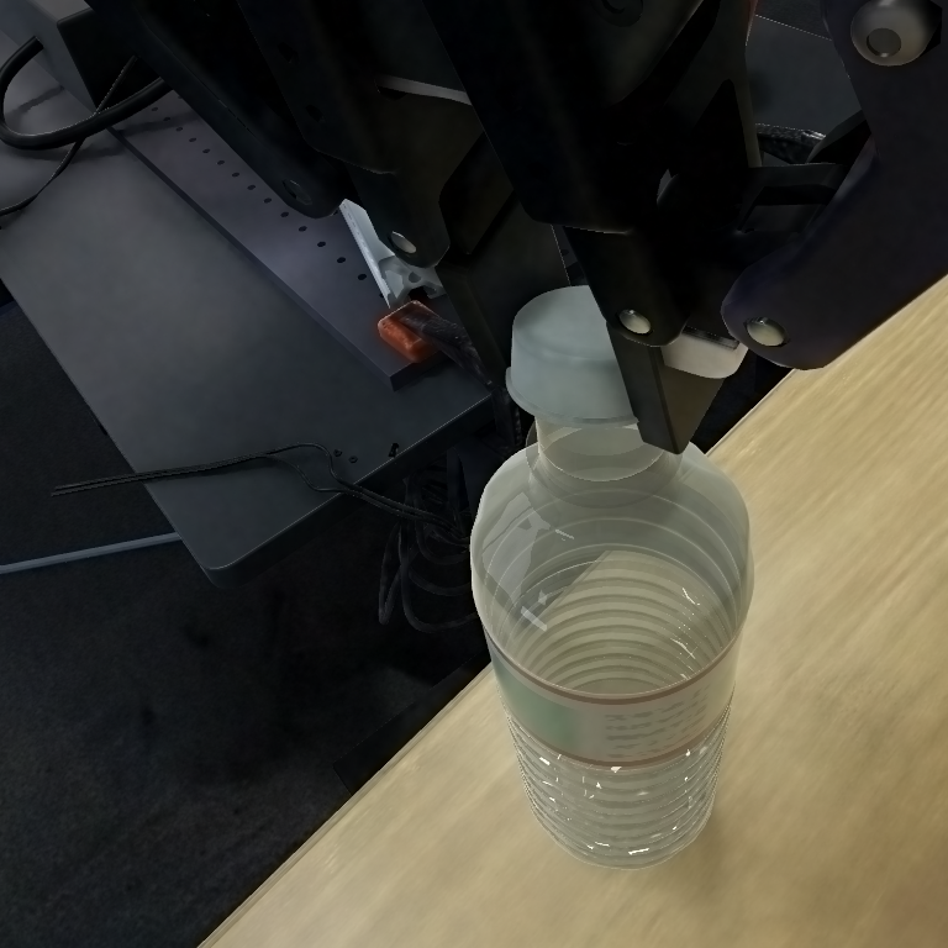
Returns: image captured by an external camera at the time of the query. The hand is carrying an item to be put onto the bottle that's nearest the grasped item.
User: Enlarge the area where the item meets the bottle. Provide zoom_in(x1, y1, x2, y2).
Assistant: zoom_in(460, 290, 750, 580)
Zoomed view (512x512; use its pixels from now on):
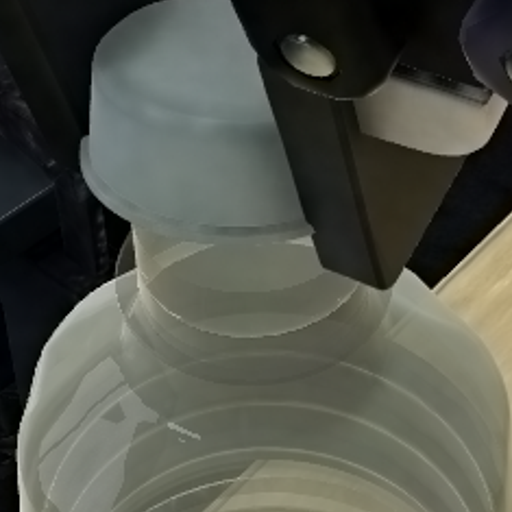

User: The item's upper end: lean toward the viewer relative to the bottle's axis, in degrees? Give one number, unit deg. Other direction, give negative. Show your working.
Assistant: If it were straight, the item would be seen about 45° from end-on
It's seen about 57° from end-on
Its upper end leans 57 - 45 = 12° away from the viewer, so its lower end points toward the viewer
Answer: -12

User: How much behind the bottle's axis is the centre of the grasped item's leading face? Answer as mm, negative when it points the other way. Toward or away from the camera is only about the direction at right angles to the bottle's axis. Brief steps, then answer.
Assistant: Lower end at (225, 161), bottle at (251, 247)
Gap along the axis ≈ 15.6 mm
Pushed straight on, it lands at (231, 263)
Its miss has a component of 15.5 px toward the viewer
Scale that way ≈ 6.91 px/mm
Offset = 15.5 / 6.91 = 2.2 mm
Answer: -2.2

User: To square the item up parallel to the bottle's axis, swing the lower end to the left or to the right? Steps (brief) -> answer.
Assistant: Lower end at (225, 161)
10 mm back along its center line: (232, 74)
If it were straight, that would be at (221, 87)
The difference has a component of 11.3 px to the right
At about 10.5 px/mm, that's 11.3 / 10.5 = 1.1 mm
Its upper end leans asin(1.1 / 10) = 6° that way, so its lower end points to the left
Answer: right

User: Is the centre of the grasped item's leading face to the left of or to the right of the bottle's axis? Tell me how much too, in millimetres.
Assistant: left, 2.2 mm

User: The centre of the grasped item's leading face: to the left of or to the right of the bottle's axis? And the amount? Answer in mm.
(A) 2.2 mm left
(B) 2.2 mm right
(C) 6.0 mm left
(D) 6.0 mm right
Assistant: A

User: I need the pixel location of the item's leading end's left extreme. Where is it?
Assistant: (79, 157)

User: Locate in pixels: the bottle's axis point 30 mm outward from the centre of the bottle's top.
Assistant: (242, 34)

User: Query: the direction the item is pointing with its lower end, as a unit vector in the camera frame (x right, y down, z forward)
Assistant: [0.02, 0.78, 0.63]

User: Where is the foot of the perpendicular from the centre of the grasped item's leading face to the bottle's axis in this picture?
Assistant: (246, 144)

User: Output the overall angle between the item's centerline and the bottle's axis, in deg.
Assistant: 13°
